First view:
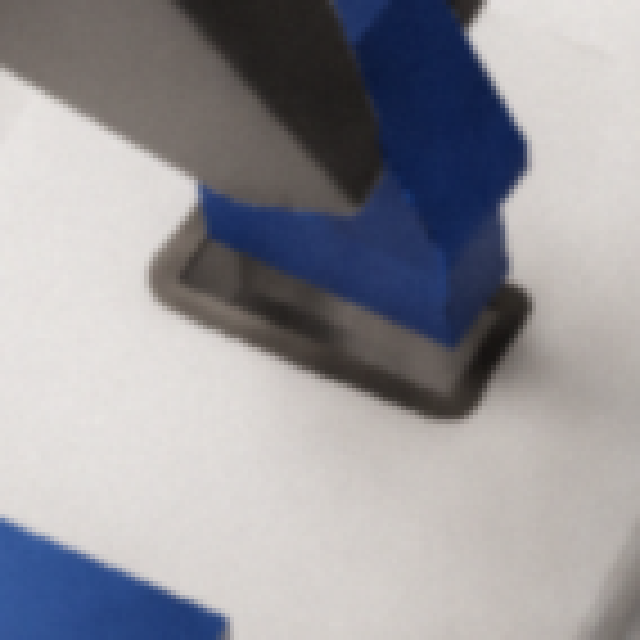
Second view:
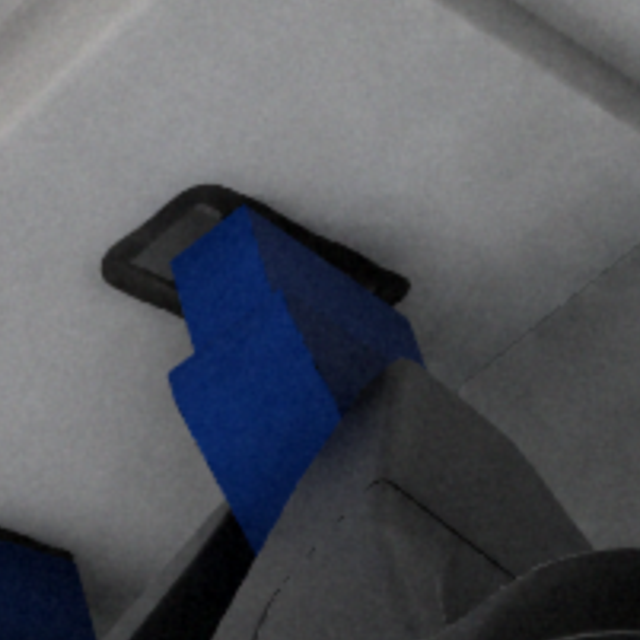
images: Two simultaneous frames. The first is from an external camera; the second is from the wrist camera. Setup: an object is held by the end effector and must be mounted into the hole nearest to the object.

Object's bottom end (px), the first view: (358, 253)
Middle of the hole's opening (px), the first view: (338, 294)
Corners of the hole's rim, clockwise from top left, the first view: (231, 194), (503, 306), (449, 398), (174, 282)
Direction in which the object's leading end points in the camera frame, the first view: [0.06, 0.67, 0.74]
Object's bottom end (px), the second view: (292, 291)
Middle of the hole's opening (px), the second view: (259, 279)
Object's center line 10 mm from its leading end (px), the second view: (326, 398)
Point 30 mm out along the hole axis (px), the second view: (386, 638)
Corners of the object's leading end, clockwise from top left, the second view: (168, 262), (244, 203), (409, 319), (337, 371)
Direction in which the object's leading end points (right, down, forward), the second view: [-0.27, -0.71, 0.66]
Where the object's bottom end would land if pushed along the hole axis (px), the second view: (283, 266)
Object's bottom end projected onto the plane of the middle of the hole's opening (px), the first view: (359, 274)
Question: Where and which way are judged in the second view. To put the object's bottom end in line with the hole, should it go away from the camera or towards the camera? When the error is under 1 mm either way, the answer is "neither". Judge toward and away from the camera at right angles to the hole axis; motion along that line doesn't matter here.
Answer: neither
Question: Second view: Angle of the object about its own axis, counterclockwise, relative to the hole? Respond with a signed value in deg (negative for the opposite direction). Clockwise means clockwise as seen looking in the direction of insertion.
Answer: -5
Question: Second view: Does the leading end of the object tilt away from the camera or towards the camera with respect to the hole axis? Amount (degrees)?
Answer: Away, 4°
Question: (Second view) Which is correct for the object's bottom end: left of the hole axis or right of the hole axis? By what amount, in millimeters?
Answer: Right, 2 mm
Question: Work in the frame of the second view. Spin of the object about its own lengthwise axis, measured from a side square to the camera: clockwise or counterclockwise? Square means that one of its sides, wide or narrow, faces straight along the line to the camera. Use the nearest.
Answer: Counterclockwise
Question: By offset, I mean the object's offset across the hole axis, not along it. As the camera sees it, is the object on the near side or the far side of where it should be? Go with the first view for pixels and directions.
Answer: the far side
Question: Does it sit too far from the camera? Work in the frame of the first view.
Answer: Yes.
